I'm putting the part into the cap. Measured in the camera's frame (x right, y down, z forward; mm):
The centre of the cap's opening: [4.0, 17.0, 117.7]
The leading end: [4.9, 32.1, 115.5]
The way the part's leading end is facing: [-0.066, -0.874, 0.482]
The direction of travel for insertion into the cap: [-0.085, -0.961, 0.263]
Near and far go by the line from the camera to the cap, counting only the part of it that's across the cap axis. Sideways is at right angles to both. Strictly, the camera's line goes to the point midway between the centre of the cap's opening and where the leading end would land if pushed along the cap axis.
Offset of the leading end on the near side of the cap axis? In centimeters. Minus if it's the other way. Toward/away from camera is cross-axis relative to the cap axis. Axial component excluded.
-0.18
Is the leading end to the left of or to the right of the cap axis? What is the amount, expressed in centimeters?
Left, 0.05 cm
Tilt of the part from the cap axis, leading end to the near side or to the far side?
Far side
